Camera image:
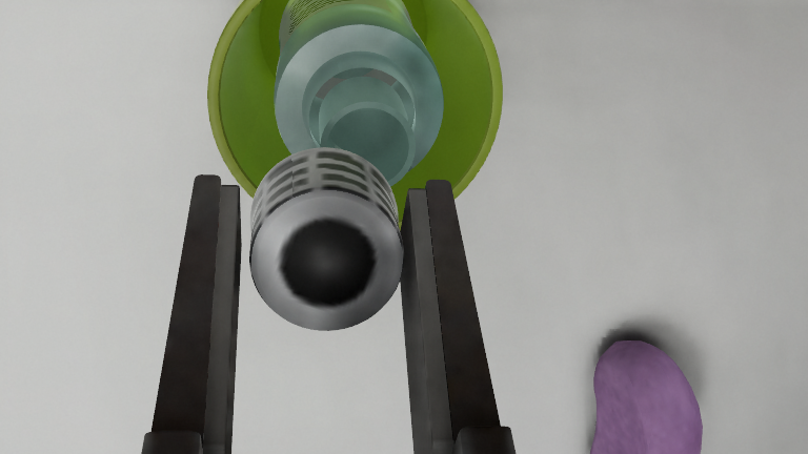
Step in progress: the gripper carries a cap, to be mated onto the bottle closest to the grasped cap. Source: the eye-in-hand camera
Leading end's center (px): (324, 218)
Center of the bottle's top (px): (368, 148)
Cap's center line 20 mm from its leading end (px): (327, 256)
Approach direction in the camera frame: [-0.10, -0.39, 0.91]
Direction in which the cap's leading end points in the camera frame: [-0.10, -0.32, 0.94]
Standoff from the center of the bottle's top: 23.5 mm
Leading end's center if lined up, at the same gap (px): (376, 188)
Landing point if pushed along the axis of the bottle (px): (321, 175)

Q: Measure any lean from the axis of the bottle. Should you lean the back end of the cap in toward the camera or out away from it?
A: away

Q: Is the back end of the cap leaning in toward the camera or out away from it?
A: toward

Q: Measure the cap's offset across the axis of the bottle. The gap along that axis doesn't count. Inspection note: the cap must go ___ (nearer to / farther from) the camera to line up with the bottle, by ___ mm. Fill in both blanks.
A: Nearer to, 4.7 mm

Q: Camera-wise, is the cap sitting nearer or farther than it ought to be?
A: farther
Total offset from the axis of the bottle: 11.4 mm
